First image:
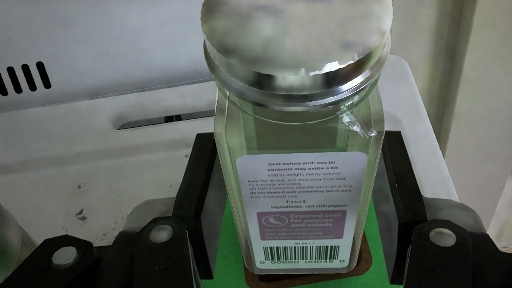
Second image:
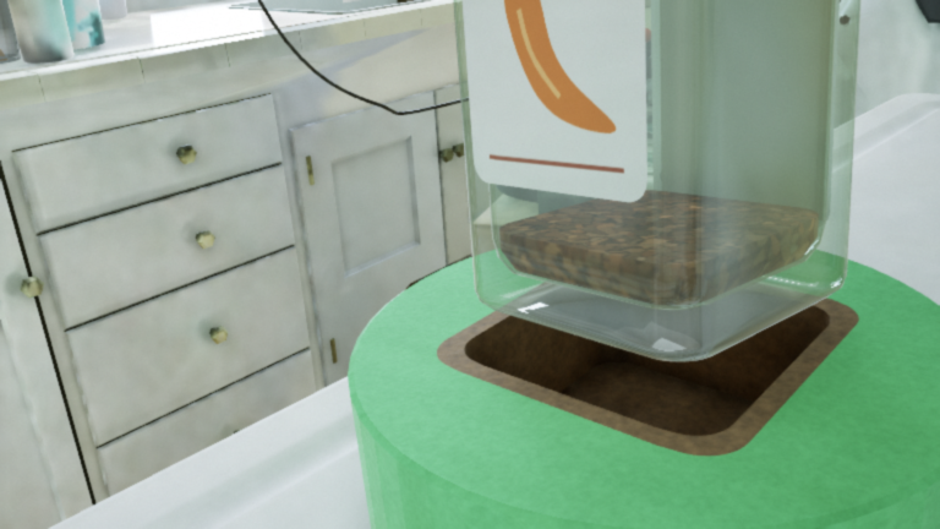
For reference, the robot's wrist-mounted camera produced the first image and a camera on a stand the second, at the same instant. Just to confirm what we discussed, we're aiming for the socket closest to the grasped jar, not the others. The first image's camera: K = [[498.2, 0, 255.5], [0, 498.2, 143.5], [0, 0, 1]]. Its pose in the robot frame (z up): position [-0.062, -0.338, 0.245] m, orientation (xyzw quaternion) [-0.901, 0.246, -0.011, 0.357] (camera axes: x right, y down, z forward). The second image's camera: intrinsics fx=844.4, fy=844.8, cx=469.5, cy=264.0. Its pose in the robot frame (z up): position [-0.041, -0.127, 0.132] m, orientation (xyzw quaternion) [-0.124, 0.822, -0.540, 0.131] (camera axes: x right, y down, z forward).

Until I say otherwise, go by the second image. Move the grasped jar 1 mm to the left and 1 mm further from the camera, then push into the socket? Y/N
No. That move goes the wrong way. Tilt the grasped jar's top 7 degrees nearer to the camera, pivoting on its lower end. Twist it 8 degrees anticlockwise, as seen from its top. Move the grasped jar 1 mm to the left and 1 mm nearer to the camera. Then guide it straight in.
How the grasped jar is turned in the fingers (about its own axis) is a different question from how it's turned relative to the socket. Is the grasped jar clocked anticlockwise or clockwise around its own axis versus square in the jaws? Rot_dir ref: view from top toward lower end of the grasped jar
Anticlockwise
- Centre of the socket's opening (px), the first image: [300, 227]
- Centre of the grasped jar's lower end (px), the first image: [298, 225]
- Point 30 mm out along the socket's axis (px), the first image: [292, 182]
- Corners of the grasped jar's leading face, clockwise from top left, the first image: [248, 182], [346, 179], [356, 274], [245, 275]
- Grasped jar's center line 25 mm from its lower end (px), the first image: [298, 192]
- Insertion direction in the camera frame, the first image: [0.16, 0.65, 0.75]
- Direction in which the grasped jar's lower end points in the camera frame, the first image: [0.08, 0.59, 0.80]
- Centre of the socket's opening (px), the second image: [646, 331]
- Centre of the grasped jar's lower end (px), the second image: [656, 299]
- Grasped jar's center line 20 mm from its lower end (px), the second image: [654, 165]
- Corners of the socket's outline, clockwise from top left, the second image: [448, 352], [605, 257], [842, 311], [710, 447]
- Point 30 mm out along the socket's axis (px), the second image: [646, 134]
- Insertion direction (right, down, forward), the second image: [0.08, 0.92, 0.38]
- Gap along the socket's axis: 5 mm
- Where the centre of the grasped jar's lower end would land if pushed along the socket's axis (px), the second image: [656, 327]
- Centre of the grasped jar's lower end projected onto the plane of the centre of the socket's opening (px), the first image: [299, 231]
